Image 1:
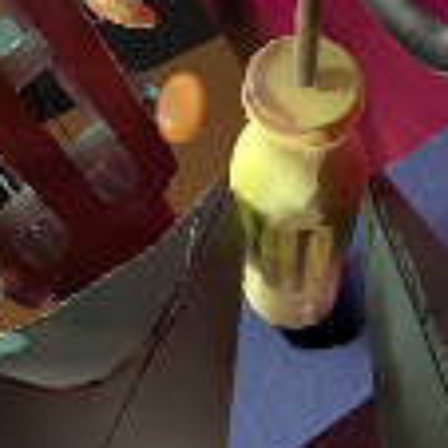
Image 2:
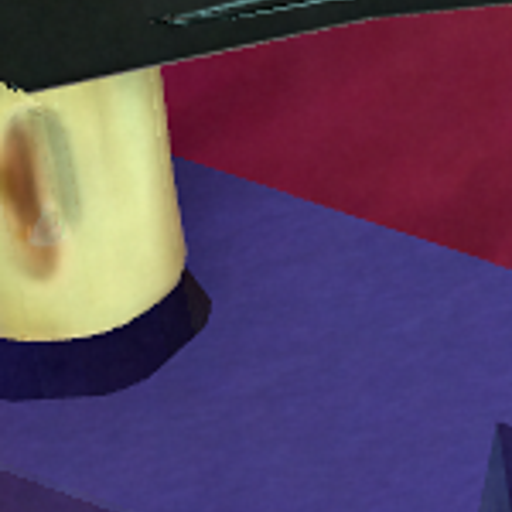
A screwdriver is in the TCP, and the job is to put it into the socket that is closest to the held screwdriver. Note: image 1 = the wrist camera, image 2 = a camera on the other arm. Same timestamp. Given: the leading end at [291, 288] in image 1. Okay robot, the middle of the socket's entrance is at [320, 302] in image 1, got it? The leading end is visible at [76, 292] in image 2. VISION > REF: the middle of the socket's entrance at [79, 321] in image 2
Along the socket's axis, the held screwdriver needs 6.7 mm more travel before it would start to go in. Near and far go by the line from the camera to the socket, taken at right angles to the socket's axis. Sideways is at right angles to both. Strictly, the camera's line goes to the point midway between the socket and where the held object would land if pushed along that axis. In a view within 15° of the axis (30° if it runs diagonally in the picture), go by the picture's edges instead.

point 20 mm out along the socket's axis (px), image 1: [310, 256]
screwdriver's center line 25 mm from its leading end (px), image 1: [295, 228]
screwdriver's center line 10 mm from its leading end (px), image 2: [54, 186]
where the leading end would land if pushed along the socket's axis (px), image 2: [90, 355]
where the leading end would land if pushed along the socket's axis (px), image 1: [295, 302]
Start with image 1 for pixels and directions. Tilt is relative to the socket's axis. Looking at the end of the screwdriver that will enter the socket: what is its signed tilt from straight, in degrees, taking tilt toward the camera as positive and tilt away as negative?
-3°
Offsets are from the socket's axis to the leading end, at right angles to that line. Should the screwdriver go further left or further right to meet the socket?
right
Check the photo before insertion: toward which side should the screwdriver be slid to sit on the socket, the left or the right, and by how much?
The right, 5 mm
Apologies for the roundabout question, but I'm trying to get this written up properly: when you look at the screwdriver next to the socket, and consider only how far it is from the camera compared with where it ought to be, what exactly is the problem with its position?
It's too far from the camera
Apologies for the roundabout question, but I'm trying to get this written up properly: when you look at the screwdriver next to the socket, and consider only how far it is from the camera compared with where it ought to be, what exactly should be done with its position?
Move it closer to the camera
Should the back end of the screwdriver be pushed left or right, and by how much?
Left, 7°
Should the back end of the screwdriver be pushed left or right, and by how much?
Left, 7°
